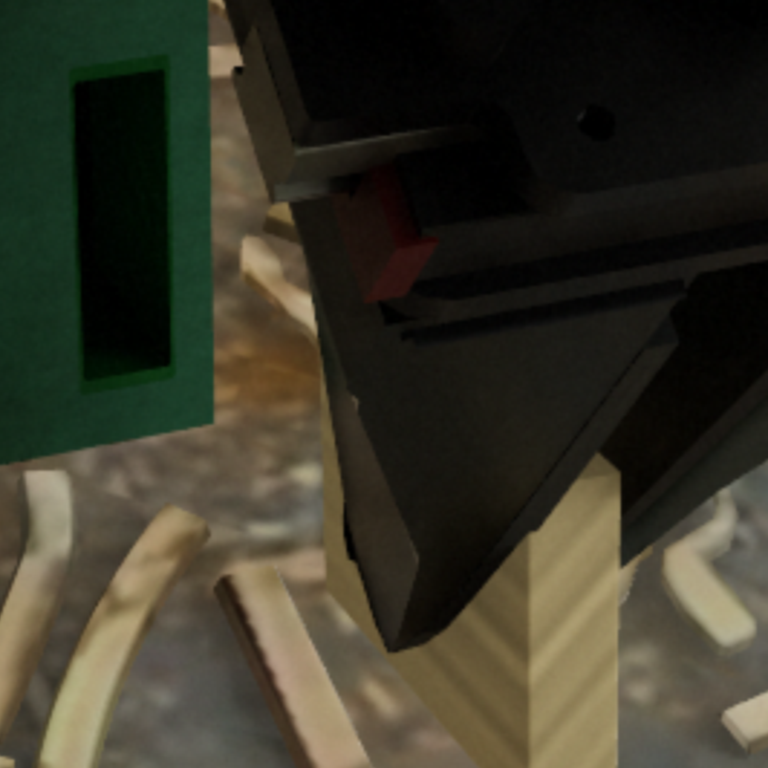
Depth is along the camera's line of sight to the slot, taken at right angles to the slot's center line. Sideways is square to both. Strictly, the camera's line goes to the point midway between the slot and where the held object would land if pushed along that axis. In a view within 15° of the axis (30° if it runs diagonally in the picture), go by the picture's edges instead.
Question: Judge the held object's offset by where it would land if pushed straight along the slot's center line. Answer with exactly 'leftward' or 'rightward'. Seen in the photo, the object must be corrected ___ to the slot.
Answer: leftward

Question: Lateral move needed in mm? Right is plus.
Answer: -6 mm

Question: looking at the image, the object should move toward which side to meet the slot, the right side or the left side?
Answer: the left side

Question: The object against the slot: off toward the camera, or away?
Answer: away

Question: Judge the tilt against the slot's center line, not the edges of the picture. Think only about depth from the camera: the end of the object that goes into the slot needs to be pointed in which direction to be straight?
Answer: Toward the camera

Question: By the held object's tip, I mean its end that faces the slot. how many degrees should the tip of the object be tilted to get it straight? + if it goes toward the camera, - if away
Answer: +4°
